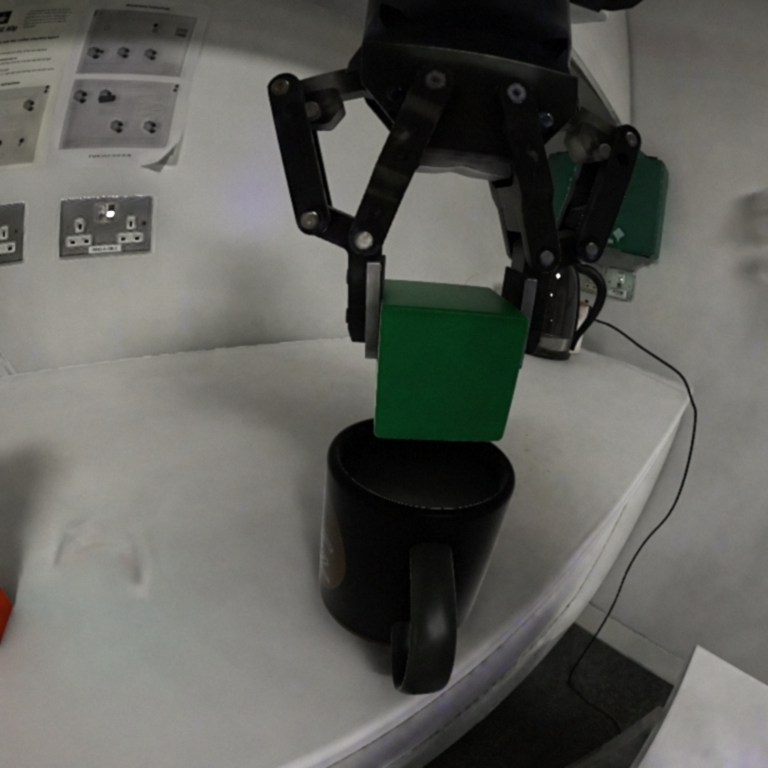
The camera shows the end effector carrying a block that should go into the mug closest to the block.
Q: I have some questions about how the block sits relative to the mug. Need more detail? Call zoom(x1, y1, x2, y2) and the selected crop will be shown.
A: zoom(260, 240, 600, 580)
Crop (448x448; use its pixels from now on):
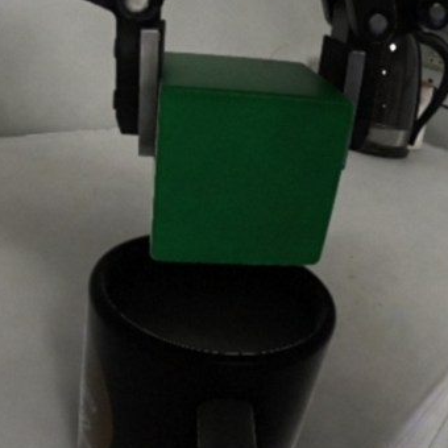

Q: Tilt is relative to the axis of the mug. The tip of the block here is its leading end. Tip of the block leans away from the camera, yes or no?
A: Yes

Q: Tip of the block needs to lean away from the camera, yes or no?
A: No

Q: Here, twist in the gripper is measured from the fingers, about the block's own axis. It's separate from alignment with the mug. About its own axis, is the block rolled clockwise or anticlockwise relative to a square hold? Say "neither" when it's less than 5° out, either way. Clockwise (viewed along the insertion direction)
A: neither

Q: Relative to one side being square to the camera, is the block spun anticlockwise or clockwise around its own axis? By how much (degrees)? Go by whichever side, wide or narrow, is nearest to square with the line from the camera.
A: 11° anticlockwise

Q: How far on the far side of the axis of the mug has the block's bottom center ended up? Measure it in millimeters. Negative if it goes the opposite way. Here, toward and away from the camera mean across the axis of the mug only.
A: 0

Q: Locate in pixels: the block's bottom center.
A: (226, 222)

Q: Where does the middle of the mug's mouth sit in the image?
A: (215, 282)

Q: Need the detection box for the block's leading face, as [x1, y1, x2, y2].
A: [149, 186, 319, 267]

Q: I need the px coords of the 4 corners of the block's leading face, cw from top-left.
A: (151, 186), (283, 192), (319, 267), (149, 262)

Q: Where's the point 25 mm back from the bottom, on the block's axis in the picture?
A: (236, 151)

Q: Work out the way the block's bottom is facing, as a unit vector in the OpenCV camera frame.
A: [-0.06, 0.90, 0.44]

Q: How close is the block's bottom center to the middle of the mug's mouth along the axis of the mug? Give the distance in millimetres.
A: 23 mm

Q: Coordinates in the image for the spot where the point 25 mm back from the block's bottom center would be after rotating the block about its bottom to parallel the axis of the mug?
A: (239, 148)
